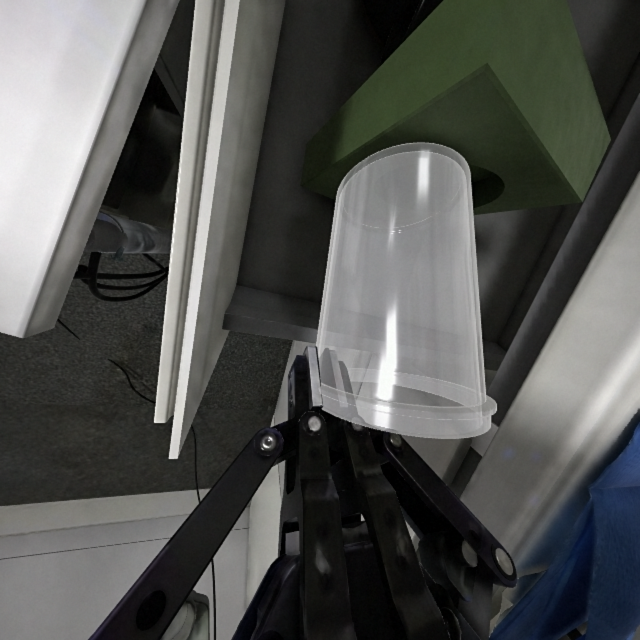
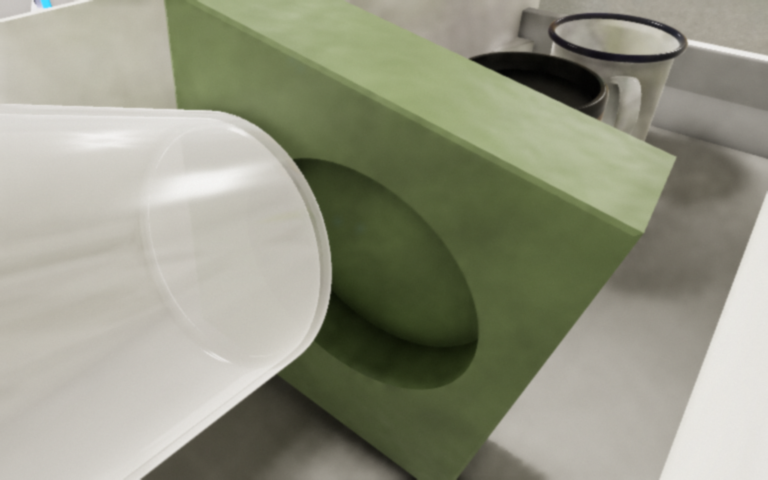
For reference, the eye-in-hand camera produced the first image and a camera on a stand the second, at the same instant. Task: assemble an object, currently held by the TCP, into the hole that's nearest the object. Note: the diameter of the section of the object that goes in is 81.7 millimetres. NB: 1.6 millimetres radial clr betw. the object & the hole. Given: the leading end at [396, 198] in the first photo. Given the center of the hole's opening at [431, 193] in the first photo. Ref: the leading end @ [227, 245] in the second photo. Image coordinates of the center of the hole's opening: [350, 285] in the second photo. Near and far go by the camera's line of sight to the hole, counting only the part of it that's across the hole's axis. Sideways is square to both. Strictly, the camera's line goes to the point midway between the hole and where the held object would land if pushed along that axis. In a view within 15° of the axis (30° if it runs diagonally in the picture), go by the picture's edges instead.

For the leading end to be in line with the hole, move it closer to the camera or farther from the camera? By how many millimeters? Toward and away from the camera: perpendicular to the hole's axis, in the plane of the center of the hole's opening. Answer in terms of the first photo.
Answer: 28.5 mm farther

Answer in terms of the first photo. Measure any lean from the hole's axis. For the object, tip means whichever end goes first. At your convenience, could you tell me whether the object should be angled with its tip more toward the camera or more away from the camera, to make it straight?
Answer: Toward

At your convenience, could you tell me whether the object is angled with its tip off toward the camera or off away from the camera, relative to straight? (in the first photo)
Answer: Away
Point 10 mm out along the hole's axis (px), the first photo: [427, 207]
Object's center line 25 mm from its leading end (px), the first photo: [394, 234]
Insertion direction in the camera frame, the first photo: [0.18, -0.95, -0.24]
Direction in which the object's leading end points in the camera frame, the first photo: [0.07, -0.99, 0.08]
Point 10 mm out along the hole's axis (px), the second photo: [330, 305]
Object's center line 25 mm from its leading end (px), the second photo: [155, 269]
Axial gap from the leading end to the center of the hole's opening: 15.0 mm
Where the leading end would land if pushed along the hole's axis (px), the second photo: [261, 220]
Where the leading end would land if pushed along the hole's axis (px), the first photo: [402, 172]

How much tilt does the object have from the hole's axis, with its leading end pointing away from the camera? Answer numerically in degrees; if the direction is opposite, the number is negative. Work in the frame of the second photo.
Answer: +16

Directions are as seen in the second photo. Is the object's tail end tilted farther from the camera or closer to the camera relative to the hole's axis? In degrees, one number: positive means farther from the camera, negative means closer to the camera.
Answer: -16
